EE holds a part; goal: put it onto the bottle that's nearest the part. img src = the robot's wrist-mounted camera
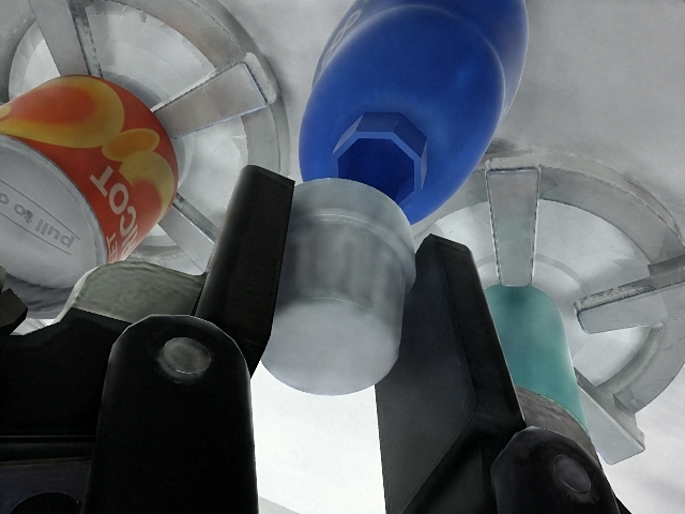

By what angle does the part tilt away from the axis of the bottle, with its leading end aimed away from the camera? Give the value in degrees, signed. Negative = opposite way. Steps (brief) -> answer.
If it were straight, the part would be seen about 33° from end-on
It's seen about 37° from end-on
Its back end leans 37 - 33 = 4° farther from the camera, so its leading end points closer to the camera
So: -4
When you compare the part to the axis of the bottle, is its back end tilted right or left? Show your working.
Leading end at (334, 243)
20 mm back along its center line: (328, 332)
If it were straight, that would be at (302, 317)
The difference has a component of 29.7 px right
At about 7.46 px/mm, that's 29.7 / 7.46 = 4.0 mm
Its back end leans asin(4.0 / 20) = 12° that way, so its leading end points left
So: right
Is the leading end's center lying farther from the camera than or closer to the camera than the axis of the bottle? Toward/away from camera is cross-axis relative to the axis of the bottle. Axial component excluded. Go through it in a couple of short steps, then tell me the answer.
Leading end at (334, 243), bottle at (375, 174)
Gap along the axis ≈ 35.7 mm
Pushed straight on, it lands at (373, 155)
Its miss has a component of 16.9 px closer to the camera
Scale that way ≈ 4.55 px/mm
Offset = 16.9 / 4.55 = 3.7 mm
So: closer
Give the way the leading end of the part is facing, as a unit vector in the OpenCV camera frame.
[0.04, -0.61, 0.79]
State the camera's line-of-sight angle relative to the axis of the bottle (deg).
26°
